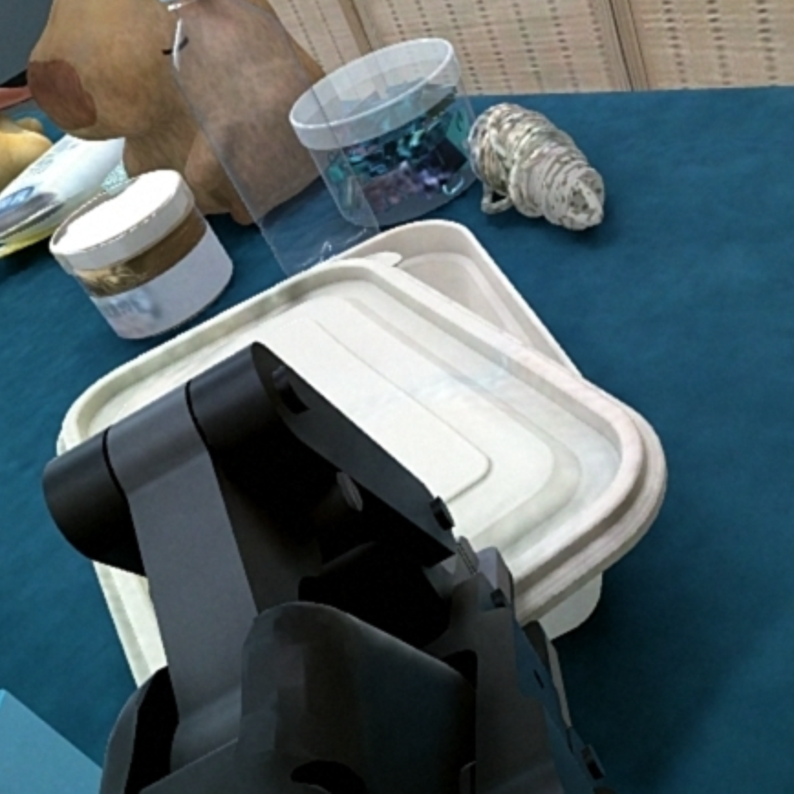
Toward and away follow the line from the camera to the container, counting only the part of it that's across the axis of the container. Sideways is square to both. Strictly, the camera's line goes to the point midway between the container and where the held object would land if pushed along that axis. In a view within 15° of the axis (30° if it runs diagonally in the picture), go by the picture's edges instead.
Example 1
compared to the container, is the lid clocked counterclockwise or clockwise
counterclockwise
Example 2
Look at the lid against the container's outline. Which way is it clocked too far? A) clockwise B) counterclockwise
B
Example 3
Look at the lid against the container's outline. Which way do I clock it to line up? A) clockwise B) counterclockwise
A
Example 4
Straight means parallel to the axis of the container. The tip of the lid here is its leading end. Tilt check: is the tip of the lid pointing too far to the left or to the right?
left
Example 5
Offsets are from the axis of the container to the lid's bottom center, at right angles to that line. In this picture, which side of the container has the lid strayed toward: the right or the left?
It has strayed toward the left.
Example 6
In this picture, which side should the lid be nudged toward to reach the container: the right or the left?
It should be nudged toward the right.
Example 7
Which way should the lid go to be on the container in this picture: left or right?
right
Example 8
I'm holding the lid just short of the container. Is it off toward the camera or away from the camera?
It's off toward the camera.
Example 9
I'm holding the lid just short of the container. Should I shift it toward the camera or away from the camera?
I should shift it away from the camera.
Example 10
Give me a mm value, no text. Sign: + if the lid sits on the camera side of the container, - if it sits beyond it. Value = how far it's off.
27.1
